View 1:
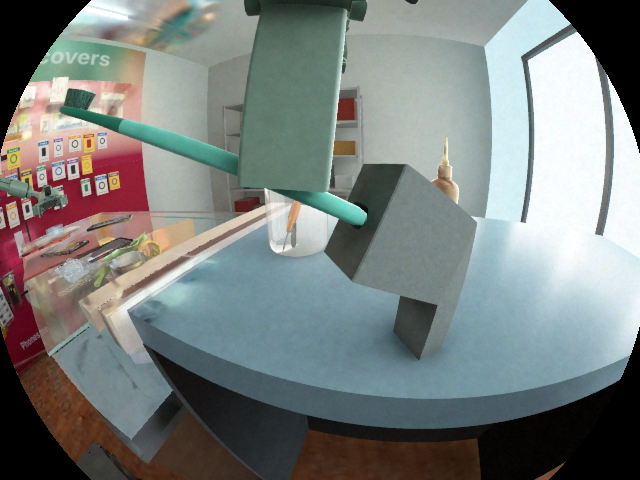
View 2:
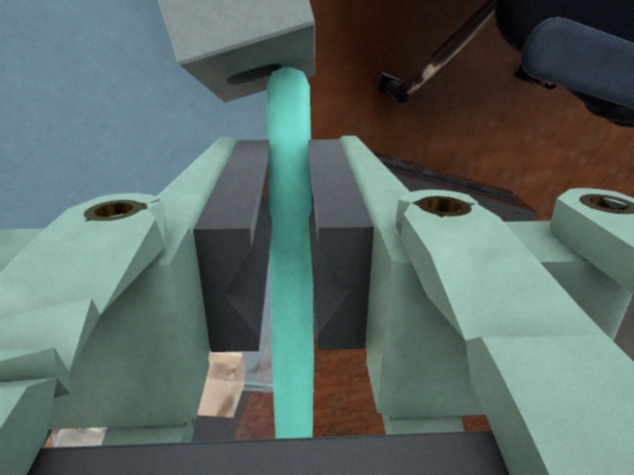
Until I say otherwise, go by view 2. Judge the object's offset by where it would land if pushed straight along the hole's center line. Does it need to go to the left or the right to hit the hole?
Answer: left
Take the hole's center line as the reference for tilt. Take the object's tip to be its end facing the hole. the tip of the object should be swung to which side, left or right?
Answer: left
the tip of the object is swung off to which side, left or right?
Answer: right
